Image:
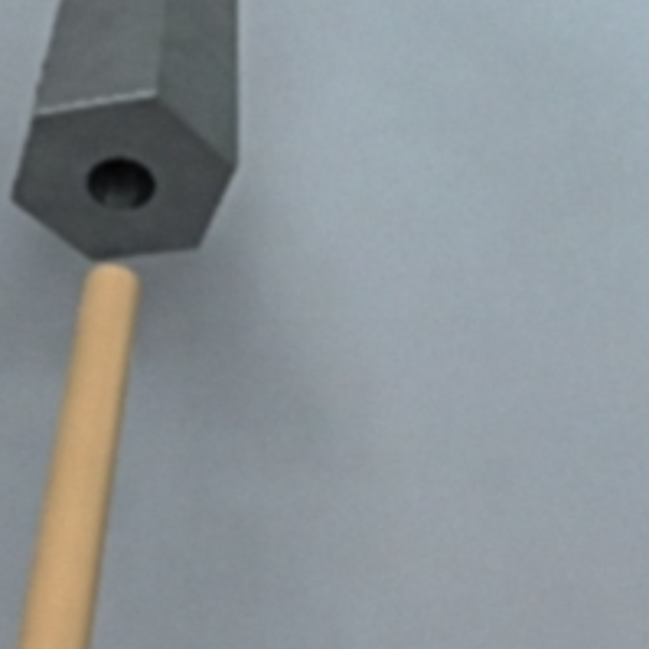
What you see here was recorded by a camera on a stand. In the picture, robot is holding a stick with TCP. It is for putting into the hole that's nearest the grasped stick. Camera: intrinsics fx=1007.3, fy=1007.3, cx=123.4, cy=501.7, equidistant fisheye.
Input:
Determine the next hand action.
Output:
Shift the stick 3.1 mm to the far side. Then guide it straight in.
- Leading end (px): [113, 282]
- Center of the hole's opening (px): [120, 184]
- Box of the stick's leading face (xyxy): [86, 262, 140, 301]
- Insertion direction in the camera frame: [0.08, -0.85, 0.52]
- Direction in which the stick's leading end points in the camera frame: [0.11, -0.84, 0.52]
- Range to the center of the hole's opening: 10.0 cm
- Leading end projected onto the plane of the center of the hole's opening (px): [128, 160]
